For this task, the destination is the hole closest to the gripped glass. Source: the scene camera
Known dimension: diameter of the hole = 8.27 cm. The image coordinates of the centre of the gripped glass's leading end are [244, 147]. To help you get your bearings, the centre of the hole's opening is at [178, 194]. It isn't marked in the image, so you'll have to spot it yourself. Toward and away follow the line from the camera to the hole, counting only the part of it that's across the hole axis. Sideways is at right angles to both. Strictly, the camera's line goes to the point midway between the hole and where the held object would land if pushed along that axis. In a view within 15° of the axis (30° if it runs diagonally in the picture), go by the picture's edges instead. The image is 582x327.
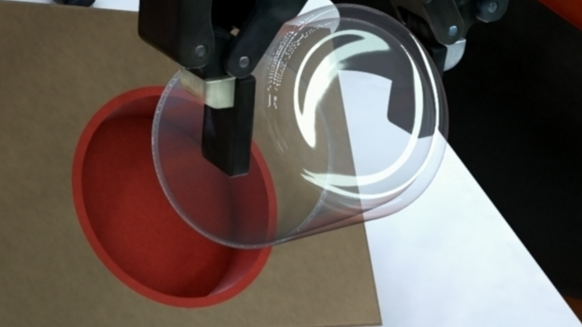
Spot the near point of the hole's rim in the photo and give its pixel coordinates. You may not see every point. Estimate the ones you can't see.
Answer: [99, 243]
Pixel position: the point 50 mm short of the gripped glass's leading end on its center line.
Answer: [307, 127]
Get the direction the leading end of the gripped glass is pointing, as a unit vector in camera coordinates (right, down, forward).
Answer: [-0.54, 0.15, 0.83]
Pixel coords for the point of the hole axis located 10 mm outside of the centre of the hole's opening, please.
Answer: [191, 187]
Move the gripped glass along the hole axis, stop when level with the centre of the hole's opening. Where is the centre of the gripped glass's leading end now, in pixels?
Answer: [231, 155]
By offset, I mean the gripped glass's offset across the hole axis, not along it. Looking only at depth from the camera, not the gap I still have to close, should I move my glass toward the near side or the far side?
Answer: Toward the near side.
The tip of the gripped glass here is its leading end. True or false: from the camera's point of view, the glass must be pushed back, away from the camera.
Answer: False
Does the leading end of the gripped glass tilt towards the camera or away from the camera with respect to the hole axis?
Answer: Away
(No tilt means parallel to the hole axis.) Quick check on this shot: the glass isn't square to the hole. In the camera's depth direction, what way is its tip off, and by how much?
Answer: Away from the camera, 8°
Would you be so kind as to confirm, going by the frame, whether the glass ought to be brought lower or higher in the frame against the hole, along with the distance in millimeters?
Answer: Lower, 2.4 mm
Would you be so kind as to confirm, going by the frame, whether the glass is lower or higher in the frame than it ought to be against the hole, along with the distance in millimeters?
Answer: Higher, 2.4 mm
